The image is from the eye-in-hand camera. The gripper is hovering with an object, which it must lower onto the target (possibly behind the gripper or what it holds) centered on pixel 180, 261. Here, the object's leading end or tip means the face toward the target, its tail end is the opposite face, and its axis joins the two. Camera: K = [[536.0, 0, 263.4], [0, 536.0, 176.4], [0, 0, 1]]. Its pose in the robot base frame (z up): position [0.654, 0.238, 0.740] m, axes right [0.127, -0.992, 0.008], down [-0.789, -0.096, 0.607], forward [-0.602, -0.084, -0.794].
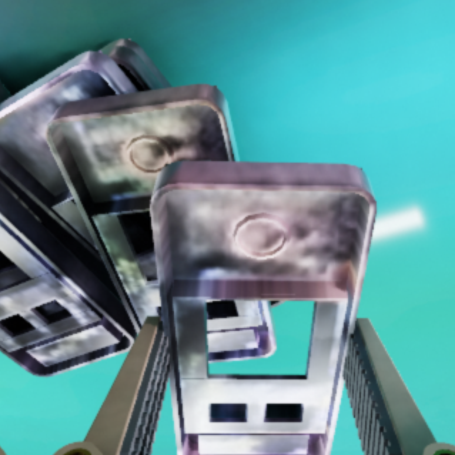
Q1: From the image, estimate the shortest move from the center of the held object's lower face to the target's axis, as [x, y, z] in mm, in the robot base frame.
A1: [-3.4, 28.4, 0.0]
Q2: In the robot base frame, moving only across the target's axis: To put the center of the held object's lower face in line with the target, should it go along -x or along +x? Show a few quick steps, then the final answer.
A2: Move right ≈ -28.5 mm, along [0.02, -1.00, 0.00]
Move to the far side ≈ 2.8 mm, along [-1.00, -0.02, 0.00]
x: -28.5 × 0.02 + 2.8 × -1.0 = -3.4 mm
Final answer: -x
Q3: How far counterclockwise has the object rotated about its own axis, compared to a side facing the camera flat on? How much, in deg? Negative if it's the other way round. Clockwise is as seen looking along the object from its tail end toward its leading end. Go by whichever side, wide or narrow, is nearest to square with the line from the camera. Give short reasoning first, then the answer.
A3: Across its leading end, its midline runs from (172, 325) to (342, 327)
Square to the camera, that would run from (172, 327) to (342, 325)
So it's rolled about 2° clockwise
Final answer: -2
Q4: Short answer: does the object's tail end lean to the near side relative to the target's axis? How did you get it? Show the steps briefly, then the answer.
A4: If it were straight, the object would be seen about 53° from end-on
It's seen about 50° from end-on
Its tail end leans 53 - 50 = 3° to the near side, so its leading end points to the far side
Final answer: Yes
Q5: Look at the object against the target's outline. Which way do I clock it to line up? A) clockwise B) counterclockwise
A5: B
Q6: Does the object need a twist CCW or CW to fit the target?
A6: It needs a 10° twist CCW.
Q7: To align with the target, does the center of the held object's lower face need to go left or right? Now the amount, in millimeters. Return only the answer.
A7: 28.5 mm left
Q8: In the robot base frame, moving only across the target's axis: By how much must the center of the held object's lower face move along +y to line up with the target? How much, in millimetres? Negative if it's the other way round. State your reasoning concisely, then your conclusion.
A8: Move right ≈ -28.5 mm, along [0.02, -1.00, 0.00]
Move to the far side ≈ 2.8 mm, along [-1.00, -0.02, 0.00]
y: -28.5 × -1.0 + 2.8 × -0.02 = 28.4 mm
Final answer: 28.4
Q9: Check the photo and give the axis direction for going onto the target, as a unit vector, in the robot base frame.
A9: [0.00, 0.00, -1.00]
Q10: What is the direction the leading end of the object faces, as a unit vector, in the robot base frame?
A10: [-0.05, 0.00, -1.00]
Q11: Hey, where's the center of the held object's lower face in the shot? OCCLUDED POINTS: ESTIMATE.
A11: (257, 326)
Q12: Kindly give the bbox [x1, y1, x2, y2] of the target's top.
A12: [34, 95, 279, 370]
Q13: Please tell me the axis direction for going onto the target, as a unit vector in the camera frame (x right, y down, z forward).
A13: [-0.01, -0.61, 0.79]
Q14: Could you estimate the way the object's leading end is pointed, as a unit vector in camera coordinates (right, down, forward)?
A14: [-0.02, -0.57, 0.82]
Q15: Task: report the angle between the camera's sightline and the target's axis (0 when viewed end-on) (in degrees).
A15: 47
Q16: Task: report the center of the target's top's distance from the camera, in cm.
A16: 20.2 cm
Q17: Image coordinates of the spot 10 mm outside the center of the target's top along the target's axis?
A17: (176, 282)
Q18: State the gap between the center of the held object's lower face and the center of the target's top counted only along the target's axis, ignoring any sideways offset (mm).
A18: 28.6
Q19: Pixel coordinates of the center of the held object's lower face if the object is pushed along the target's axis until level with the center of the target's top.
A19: (258, 261)
